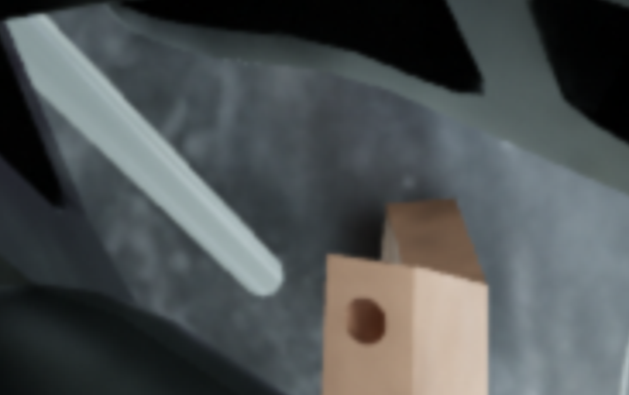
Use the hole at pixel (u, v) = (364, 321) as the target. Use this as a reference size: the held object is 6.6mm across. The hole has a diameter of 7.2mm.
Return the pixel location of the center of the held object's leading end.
(261, 273)

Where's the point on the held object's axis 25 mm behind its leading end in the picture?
(213, 225)

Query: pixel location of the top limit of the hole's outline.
(366, 297)

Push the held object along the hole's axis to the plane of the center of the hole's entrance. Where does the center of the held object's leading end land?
(332, 288)

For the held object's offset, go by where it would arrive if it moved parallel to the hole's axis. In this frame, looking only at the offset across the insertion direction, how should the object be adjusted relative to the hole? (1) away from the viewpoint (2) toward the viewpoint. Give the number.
2

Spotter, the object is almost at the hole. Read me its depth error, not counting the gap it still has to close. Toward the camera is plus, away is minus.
-6.0 mm

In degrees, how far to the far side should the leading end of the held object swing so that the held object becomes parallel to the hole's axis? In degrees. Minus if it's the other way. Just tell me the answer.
-8

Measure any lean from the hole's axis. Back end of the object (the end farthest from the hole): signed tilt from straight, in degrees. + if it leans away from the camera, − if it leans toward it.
-8°

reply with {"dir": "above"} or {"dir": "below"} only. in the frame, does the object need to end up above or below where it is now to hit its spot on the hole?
{"dir": "below"}

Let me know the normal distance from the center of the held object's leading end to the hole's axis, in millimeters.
7.3
